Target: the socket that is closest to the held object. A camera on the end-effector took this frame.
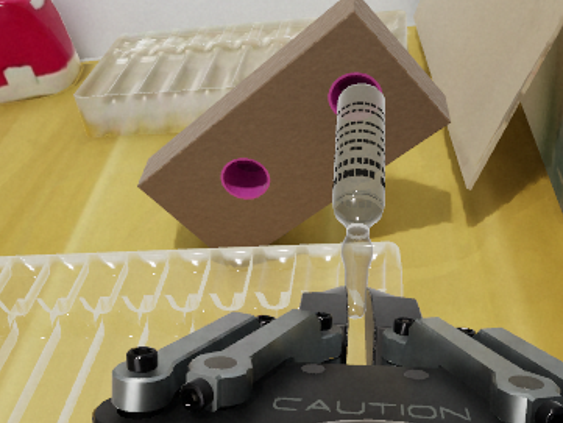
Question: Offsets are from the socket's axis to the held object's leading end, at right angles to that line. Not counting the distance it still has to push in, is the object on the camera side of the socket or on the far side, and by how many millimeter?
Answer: On the camera side, 2 mm.

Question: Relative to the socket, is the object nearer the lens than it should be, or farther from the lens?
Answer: Nearer

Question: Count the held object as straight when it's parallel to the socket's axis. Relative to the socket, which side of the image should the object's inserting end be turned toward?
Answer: Left

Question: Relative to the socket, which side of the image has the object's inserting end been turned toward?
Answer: Right

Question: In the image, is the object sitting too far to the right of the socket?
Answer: Yes

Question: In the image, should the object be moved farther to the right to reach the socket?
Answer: No

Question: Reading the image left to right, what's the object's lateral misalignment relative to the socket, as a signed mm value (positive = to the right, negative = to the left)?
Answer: +2 mm

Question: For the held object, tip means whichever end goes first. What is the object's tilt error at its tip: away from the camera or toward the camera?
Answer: The tip is off by 16.6° toward the camera.

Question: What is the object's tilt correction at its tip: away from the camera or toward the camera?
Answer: The tip needs 16.6° away from the camera.

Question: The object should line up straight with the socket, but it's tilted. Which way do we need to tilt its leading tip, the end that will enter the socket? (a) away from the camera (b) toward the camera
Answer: a
